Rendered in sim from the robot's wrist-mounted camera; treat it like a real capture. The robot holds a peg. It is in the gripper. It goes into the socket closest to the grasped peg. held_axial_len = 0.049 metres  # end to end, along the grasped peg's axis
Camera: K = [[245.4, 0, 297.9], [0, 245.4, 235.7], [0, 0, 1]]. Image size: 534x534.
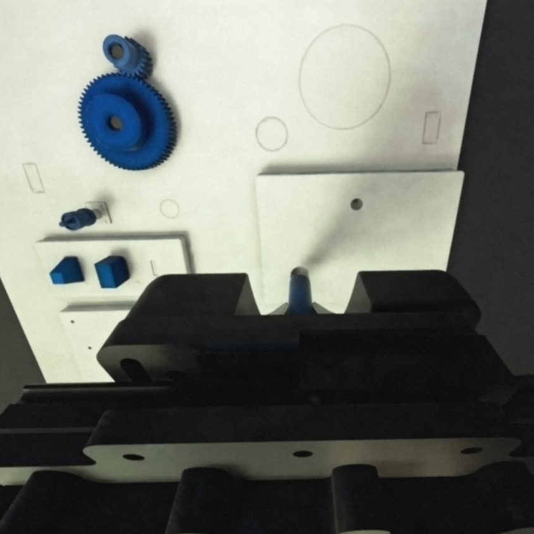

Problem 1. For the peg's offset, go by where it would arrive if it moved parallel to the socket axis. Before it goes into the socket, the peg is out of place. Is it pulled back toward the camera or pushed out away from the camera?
Pulled back
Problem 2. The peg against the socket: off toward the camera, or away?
toward the camera
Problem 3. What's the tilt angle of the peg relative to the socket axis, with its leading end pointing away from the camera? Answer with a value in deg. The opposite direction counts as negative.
-2
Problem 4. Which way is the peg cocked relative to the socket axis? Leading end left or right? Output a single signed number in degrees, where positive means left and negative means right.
0
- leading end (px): (299, 283)
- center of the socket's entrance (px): (299, 276)
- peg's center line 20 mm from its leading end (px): (300, 298)
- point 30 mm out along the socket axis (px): (300, 296)
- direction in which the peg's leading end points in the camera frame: [0.00, -0.34, 0.94]
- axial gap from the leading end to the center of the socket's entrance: 15.2 mm
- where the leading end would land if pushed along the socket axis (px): (299, 274)
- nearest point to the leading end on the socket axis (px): (299, 285)
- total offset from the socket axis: 1.9 mm
